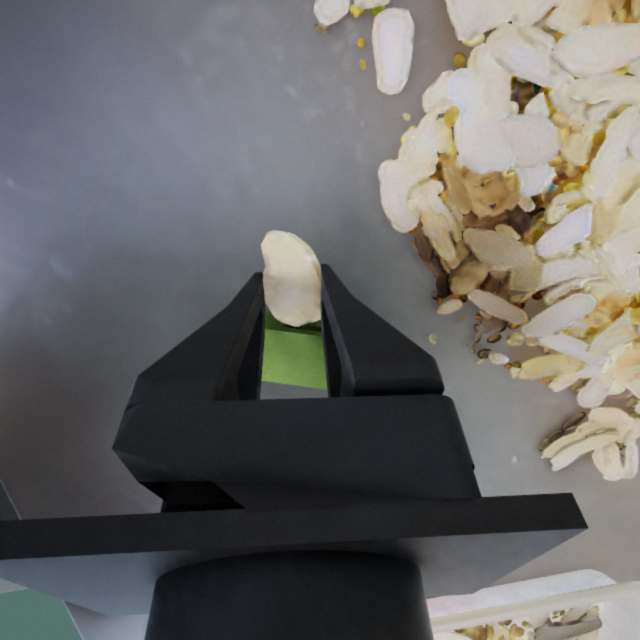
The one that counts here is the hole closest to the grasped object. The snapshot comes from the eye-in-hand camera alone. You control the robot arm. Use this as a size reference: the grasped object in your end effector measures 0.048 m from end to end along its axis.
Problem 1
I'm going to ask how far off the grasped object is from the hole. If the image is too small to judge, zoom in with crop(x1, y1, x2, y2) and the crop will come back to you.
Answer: crop(170, 220, 350, 400)
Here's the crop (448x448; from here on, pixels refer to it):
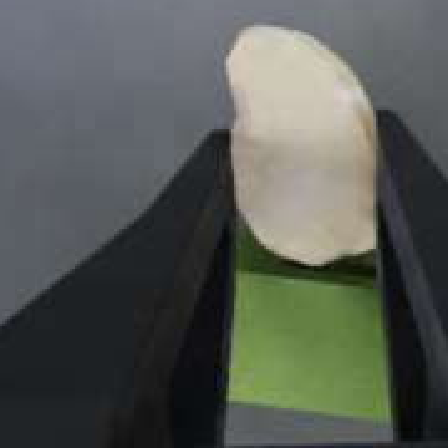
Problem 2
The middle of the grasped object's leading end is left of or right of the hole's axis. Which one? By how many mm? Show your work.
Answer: Leading end at (323, 262), hole at (356, 270)
Gap along the axis ≈ 2.0 mm
Pushed straight in, it lands at (323, 271)
Its miss has a component of 33.3 px left
Scale that way ≈ 5.7 px/mm
Offset = 33.3 / 5.7 = 5.8 mm
=> left, 5.8 mm
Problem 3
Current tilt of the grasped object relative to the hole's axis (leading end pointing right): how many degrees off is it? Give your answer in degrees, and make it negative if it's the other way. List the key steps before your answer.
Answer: Leading end at (323, 262)
30 mm back along its center line: (297, 126)
If it were straight, that would be at (330, 113)
The difference has a component of 31.8 px left
At about 6.53 px/mm, that's 31.8 / 6.53 = 4.9 mm
Its rear end leans asin(4.9 / 30) = 9° that way, so its leading end points right
=> +9
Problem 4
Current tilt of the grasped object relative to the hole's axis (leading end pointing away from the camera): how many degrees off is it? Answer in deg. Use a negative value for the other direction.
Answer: +6
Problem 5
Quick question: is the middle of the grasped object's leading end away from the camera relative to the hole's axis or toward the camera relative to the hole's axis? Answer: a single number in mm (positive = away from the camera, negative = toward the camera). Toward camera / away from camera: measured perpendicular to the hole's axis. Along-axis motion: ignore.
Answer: -0.9
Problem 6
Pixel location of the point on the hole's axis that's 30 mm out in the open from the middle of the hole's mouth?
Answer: (367, 124)
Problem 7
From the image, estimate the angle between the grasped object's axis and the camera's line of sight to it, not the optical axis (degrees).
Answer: 45°
